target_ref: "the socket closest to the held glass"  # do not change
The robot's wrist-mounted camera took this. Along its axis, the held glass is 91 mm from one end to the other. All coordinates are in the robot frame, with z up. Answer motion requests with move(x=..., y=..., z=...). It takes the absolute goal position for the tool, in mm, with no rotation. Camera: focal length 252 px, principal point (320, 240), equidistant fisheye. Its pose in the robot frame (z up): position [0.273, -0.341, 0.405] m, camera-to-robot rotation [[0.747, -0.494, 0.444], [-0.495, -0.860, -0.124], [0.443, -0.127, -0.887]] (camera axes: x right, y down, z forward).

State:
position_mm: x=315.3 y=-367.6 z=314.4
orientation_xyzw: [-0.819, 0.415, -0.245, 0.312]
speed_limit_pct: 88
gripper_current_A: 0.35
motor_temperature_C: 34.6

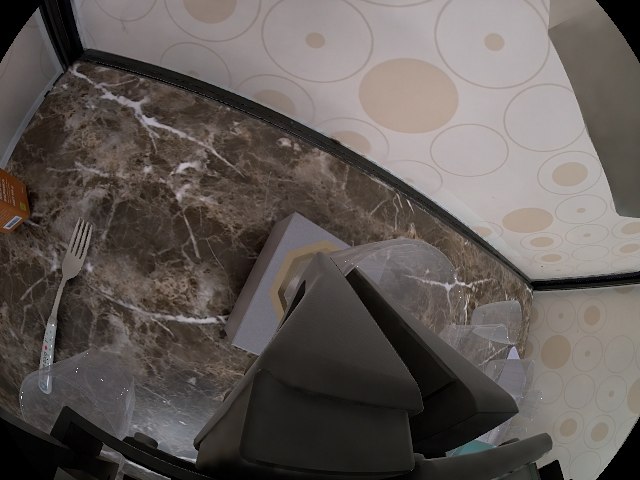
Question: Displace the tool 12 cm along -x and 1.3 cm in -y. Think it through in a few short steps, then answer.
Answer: Now at x=315.3 y=-367.6 z=314.4
Move by x=-120.0 y=-13.0 z=0.0
x: 315.3 - 120.0 = 195.3
y: -367.6 - 13.0 = -380.6
z: 314.4 + 0.0 = 314.4
Answer: move(x=195.3, y=-380.6, z=314.4)
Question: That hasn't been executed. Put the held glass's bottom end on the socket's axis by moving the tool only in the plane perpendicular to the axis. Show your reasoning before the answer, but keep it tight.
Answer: Now at x=315.3 y=-367.6 z=314.4
Move by x=0.6 y=0.2 z=0.0
x: 315.3 + 0.6 = 315.9
y: -367.6 + 0.2 = -367.4
z: 314.4 + 0.0 = 314.4
Answer: move(x=315.9, y=-367.4, z=314.4)
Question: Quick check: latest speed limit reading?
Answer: 88%
